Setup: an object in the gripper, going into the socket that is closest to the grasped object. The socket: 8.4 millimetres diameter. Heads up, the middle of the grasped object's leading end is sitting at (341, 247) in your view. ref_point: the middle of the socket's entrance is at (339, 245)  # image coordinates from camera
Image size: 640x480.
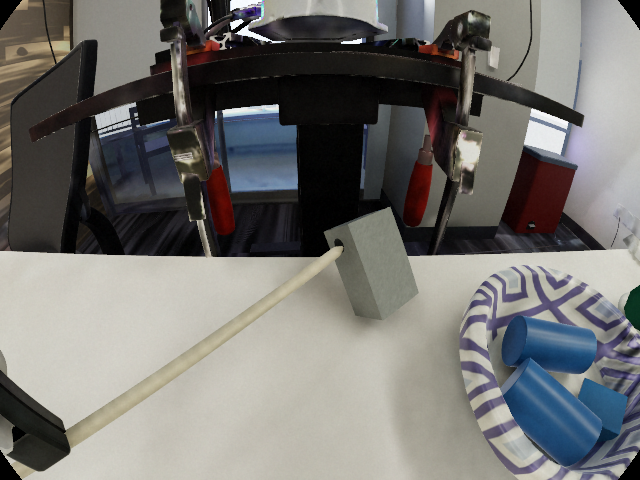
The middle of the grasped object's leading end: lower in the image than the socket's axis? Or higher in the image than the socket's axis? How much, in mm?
lower, 1.6 mm
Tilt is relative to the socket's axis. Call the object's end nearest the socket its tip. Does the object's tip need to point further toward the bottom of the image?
Yes
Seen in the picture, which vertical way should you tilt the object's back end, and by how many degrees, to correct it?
Up, 9°
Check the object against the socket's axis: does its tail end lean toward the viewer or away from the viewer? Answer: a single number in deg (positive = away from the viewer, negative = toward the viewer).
-11
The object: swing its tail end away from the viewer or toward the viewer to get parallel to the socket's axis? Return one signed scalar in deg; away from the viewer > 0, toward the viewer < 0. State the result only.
11
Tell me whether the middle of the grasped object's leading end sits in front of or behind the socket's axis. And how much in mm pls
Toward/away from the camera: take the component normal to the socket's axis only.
in front, 4.6 mm
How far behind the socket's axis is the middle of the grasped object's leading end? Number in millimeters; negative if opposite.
-4.6
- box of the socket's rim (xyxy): [334, 238, 344, 252]
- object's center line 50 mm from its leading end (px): (271, 299)
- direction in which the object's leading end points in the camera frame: [0.64, -0.42, 0.65]
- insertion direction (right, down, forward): [0.80, -0.34, 0.49]
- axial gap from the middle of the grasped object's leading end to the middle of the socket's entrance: 1.9 mm
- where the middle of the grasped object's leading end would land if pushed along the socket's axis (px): (344, 246)
